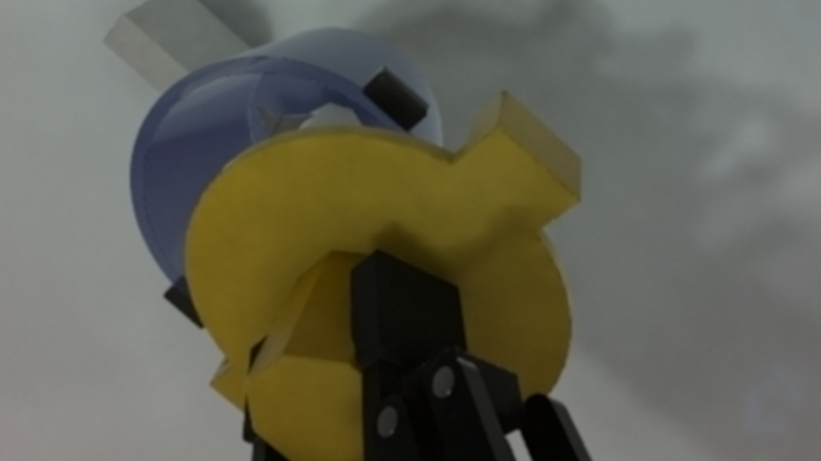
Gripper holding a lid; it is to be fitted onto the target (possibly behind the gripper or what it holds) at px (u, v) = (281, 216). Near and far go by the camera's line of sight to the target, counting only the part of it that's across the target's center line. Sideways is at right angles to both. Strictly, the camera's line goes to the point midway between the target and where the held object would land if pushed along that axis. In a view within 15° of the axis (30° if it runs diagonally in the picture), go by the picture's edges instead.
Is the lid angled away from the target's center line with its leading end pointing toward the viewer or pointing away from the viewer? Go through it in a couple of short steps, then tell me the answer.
If it were straight, the lid would be seen about 37° from end-on
It's seen about 42° from end-on
Its back end leans 42 - 37 = 5° away from the viewer, so its leading end points toward the viewer
So: toward

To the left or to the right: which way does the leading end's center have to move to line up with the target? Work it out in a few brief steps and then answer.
Leading end at [381, 263], target at [281, 216]
Gap along the axis ≈ 6.6 mm
Pushed straight on, it lands at [389, 244]
Its miss has a component of 108.4 px to the right
Scale that way ≈ 5.05 px/mm
Offset = 108.4 / 5.05 = 21.5 mm
So: left
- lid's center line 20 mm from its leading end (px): [353, 340]
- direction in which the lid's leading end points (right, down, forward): [0.27, -0.43, 0.86]
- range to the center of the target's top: 15.5 cm
